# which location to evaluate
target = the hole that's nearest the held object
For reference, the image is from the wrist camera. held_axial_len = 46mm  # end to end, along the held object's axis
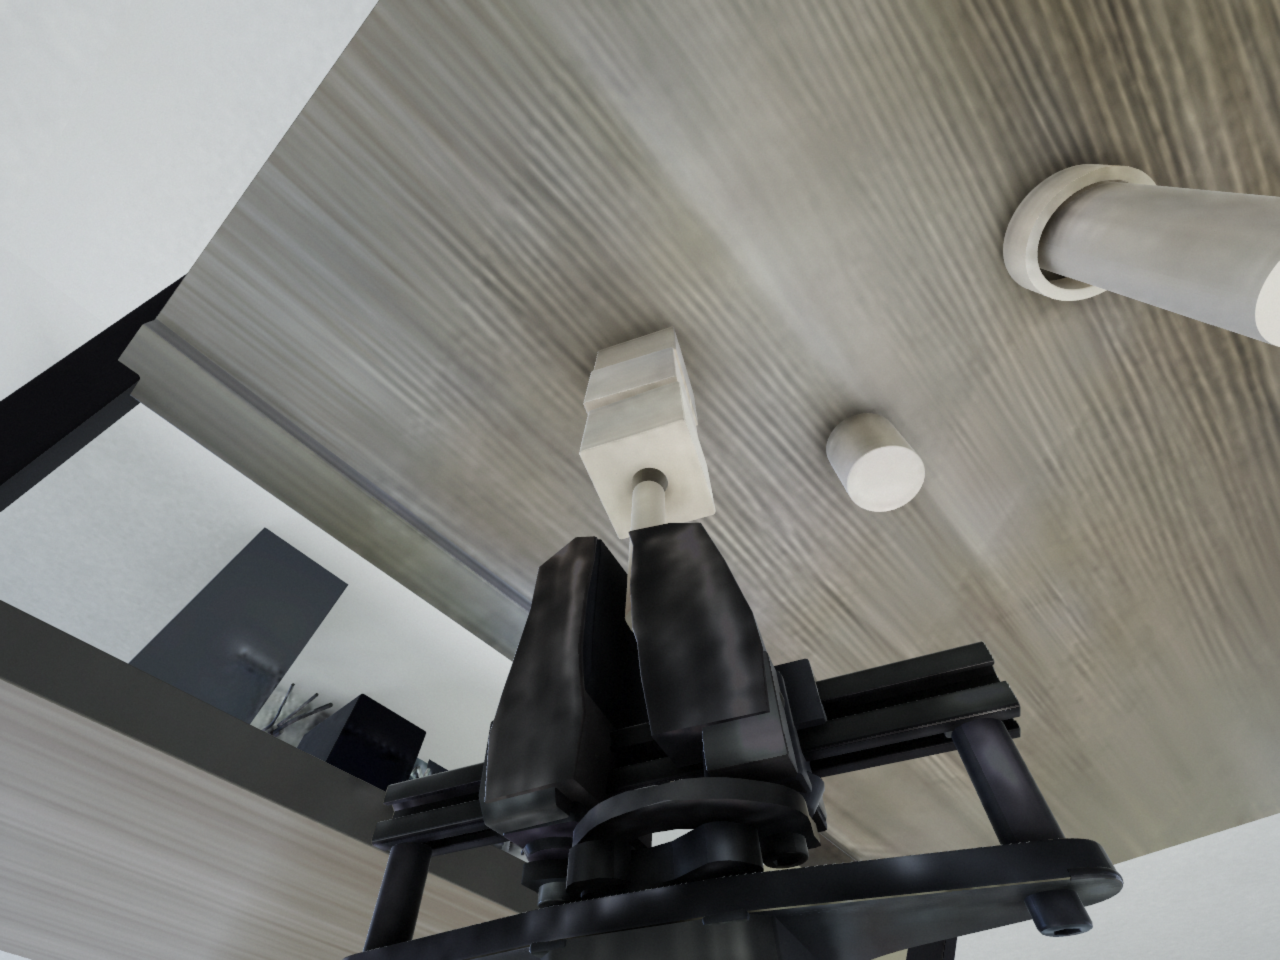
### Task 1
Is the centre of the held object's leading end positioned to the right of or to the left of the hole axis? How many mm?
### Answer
0.3 mm left

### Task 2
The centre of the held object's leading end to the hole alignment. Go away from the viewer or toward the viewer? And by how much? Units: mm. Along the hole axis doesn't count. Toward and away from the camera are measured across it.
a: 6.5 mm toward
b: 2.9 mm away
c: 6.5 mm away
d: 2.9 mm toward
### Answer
d

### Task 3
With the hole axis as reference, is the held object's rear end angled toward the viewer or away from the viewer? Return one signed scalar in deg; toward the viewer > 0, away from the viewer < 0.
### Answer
-1
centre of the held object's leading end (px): (648, 493)
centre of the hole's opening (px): (649, 483)
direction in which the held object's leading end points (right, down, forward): [0.02, -0.53, 0.85]
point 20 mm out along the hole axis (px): (649, 526)
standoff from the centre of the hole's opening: 0.7 mm
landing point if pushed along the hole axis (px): (648, 492)
